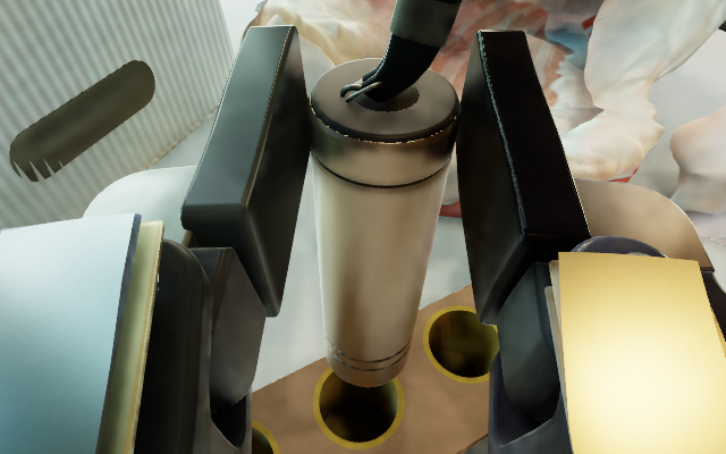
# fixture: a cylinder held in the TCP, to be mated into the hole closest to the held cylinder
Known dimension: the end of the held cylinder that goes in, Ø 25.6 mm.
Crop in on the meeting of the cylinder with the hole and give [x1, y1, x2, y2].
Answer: [210, 4, 660, 454]
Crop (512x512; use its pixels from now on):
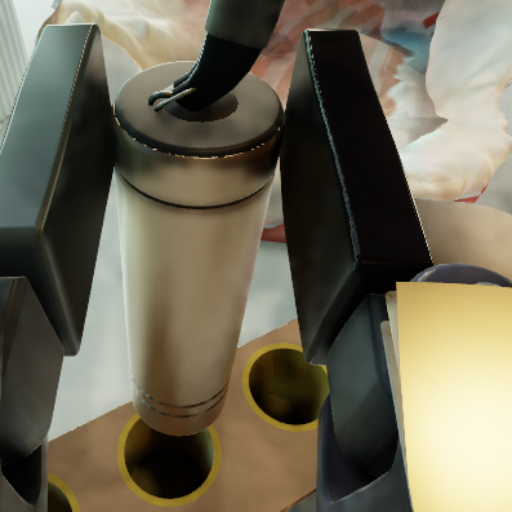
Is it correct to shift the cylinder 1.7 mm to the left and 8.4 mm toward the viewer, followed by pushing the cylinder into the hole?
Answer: Not yet. Swing the cylinder's top 2° toward the viewer, pivoting on its bottom. Then make that move, and guide it straight in.
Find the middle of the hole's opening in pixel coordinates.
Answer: [169, 450]
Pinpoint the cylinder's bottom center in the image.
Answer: [178, 391]
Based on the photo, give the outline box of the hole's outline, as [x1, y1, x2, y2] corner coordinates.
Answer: [124, 407, 214, 498]
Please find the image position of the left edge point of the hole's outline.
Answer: [124, 447]
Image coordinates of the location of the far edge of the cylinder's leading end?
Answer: [180, 350]
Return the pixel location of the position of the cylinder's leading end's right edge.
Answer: [225, 394]
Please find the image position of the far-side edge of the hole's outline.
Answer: [171, 407]
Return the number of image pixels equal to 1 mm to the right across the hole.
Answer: 3.4
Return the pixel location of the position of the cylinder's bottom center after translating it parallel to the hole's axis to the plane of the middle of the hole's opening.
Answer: [176, 422]
